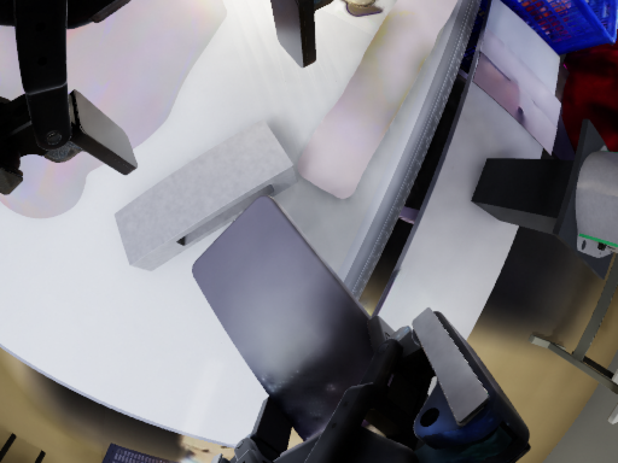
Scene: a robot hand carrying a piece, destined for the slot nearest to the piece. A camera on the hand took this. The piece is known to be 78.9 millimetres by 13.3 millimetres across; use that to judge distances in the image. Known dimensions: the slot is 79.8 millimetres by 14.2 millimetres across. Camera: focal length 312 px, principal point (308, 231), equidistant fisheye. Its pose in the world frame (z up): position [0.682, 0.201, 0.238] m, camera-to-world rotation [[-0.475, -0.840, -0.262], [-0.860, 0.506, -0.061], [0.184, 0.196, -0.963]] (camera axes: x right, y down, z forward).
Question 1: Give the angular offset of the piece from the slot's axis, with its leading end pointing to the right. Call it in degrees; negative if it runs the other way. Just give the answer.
-6

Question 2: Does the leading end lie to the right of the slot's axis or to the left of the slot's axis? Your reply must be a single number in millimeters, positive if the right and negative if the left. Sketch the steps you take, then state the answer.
Leading end at (228, 232), slot at (224, 216)
Gap along the axis ≈ 14.3 mm
Pushed straight in, it lands at (219, 215)
Its miss has a component of 4.3 px to the left
Scale that way ≈ 1.41 px/mm
Offset = 4.3 / 1.41 = 3.0 mm
So: -3.0

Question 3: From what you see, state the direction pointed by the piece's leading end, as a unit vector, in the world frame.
[0.80, 0.12, -0.59]

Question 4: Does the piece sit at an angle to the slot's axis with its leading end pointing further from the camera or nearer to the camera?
further

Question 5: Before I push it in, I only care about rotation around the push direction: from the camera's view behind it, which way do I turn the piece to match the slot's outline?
Clockwise

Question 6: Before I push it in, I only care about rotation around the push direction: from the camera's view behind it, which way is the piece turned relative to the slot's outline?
Counterclockwise

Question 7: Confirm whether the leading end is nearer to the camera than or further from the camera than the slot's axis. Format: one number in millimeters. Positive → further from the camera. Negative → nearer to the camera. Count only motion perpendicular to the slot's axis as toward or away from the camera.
-5.2

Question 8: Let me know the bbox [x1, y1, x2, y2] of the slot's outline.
[175, 183, 275, 246]

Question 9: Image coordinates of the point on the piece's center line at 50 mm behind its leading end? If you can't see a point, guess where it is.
(267, 291)

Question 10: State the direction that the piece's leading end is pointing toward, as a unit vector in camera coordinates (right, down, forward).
[-0.59, -0.73, 0.36]

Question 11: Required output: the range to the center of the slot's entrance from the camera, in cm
22.4 cm

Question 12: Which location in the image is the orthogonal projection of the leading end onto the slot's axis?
(233, 232)
